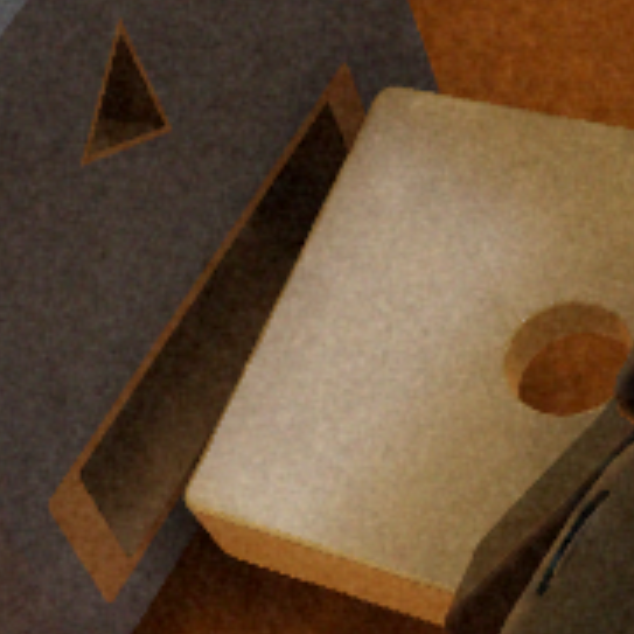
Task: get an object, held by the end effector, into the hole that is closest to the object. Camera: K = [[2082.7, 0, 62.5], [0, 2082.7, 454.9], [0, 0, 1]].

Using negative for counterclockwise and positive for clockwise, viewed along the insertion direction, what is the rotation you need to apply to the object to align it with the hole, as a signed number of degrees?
+12°

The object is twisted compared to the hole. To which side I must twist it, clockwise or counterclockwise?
Clockwise

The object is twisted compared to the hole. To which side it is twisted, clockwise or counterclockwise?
Counterclockwise

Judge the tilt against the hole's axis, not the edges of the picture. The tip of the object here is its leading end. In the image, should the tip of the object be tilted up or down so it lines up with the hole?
down

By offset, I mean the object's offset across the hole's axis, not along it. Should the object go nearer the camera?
Yes

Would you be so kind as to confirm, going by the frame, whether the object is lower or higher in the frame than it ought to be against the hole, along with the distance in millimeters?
Higher, 1.6 mm

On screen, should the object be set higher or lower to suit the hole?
lower

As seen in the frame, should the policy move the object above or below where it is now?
Below

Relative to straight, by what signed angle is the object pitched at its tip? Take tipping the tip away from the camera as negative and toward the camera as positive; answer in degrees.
+5°

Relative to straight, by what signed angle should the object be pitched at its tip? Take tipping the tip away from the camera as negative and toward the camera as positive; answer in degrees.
-5°
